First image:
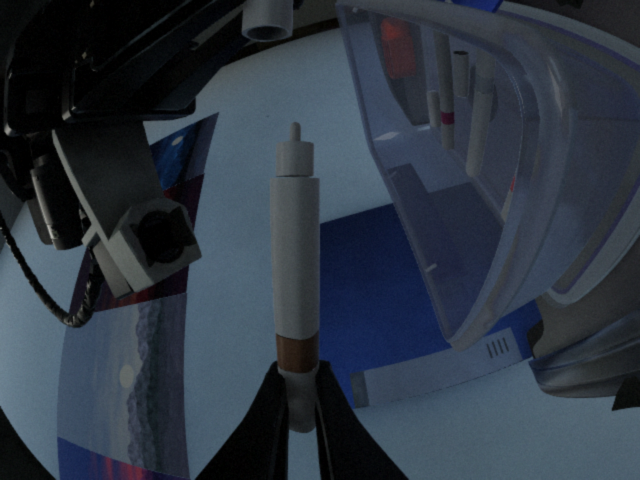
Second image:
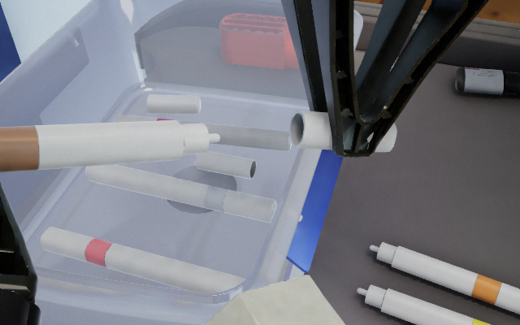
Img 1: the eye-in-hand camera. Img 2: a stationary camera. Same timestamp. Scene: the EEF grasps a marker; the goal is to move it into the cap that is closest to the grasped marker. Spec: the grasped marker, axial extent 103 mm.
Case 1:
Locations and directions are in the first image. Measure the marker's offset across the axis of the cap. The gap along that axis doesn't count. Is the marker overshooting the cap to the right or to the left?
right

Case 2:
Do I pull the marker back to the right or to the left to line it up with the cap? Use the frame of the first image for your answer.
left

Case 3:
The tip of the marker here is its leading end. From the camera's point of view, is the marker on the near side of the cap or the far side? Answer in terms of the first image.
The far side.

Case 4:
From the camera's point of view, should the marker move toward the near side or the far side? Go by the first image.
Toward the near side.

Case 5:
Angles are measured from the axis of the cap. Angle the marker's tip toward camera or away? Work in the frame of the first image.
toward

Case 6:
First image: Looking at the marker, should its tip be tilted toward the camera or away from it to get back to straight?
toward

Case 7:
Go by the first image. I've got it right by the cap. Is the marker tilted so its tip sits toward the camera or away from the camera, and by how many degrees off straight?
Tip away from the camera, 9.7°
